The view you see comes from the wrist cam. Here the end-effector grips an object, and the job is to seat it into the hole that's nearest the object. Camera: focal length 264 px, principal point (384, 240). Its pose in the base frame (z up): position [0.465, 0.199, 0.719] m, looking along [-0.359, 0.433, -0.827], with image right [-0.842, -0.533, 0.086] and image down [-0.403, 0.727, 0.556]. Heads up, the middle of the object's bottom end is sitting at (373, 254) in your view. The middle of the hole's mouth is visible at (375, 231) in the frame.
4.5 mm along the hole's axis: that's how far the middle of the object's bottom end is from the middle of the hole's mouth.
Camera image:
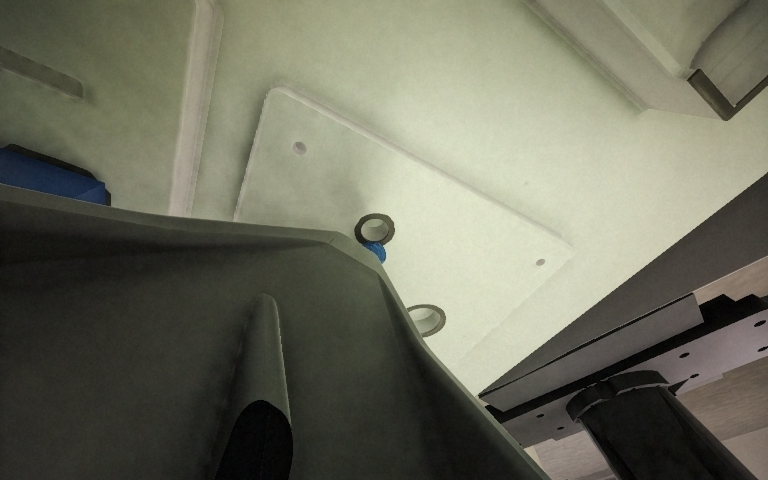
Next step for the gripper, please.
Tilt the object's tail end 20 degrees to the right and 26 degrees away from the viewer, pivoting on its leading end. Move the object 1.2 mm to the right and 5.6 mm toward the viewer. Then guide it straight in.
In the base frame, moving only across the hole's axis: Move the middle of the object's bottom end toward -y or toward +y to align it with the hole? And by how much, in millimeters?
5.2 mm -y
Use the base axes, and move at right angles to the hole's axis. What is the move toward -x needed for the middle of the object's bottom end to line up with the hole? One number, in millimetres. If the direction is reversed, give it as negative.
-2.3
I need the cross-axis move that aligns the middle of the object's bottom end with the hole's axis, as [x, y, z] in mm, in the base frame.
[2.3, -5.2, 0.0]
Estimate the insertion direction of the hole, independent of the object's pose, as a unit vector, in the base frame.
[0.00, 0.00, -1.00]
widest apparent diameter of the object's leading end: 27 px
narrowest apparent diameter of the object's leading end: 25 px
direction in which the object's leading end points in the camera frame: [0.29, -0.16, 0.94]
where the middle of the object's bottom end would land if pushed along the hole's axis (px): (372, 246)
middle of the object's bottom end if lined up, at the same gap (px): (375, 239)
